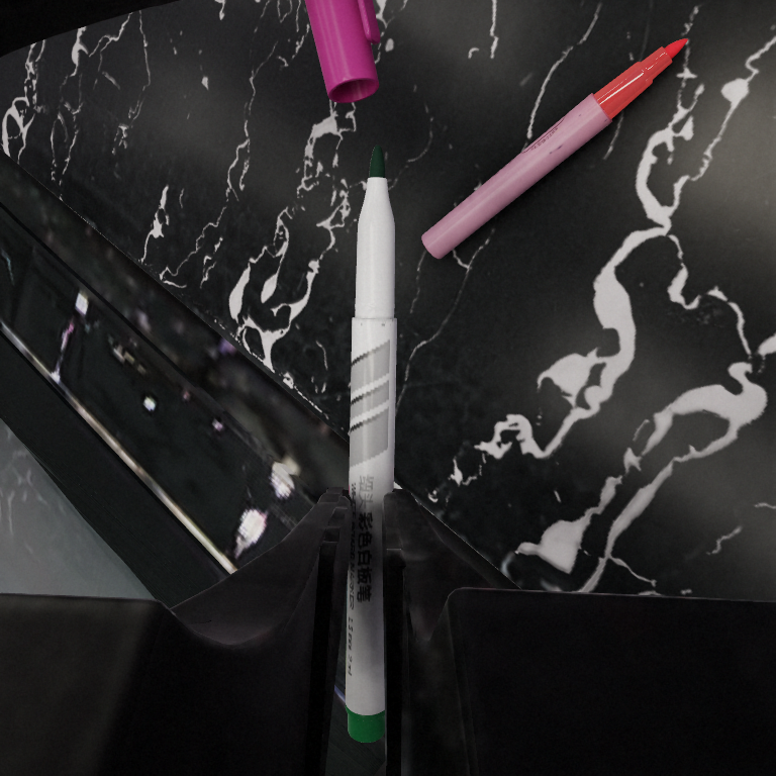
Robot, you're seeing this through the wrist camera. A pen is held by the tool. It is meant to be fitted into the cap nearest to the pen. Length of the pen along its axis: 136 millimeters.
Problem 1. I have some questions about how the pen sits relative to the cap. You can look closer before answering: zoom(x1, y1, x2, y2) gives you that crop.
zoom(240, 40, 500, 300)
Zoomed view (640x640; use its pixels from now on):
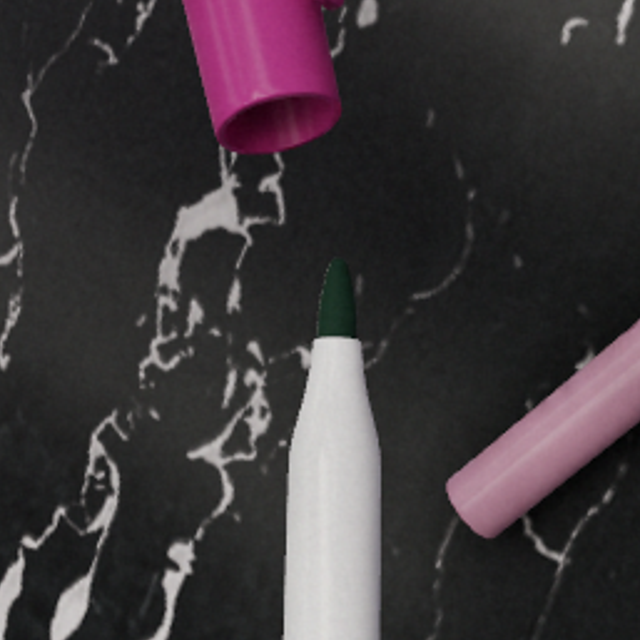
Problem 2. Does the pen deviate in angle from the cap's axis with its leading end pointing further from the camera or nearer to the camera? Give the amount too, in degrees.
7° nearer
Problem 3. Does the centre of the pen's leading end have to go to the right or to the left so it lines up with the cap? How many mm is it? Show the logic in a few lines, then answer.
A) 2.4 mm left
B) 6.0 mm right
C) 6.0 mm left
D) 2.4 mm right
Leading end at (338,257), cap at (279,124)
Gap along the axis ≈ 10.9 mm
Pushed straight in, it lands at (310,131)
Its miss has a component of 28.5 px to the right
Scale that way ≈ 11.9 px/mm
Offset = 28.5 / 11.9 = 2.4 mm
=> A
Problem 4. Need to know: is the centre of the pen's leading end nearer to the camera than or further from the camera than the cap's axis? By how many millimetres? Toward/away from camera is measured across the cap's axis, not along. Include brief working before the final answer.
Leading end at (338,257), cap at (279,124)
Gap along the axis ≈ 10.9 mm
Pushed straight in, it lands at (310,131)
Its miss has a component of 13.8 px further from the camera
Scale that way ≈ 5.18 px/mm
Offset = 13.8 / 5.18 = 2.7 mm
=> 2.7 mm further
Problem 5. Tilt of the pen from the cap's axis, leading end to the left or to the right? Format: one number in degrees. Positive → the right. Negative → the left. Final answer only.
15
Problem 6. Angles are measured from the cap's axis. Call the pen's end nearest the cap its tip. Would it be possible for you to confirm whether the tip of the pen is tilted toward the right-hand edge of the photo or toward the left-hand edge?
It is tilted toward the right-hand edge.
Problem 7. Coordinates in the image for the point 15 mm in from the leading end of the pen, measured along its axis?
(335,438)
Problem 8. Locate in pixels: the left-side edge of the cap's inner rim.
(225,138)
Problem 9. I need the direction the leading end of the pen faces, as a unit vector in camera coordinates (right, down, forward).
[0.02, -0.99, -0.16]
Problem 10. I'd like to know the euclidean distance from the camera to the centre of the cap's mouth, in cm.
14.6 cm
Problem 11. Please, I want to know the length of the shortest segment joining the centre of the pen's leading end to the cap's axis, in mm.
3.6
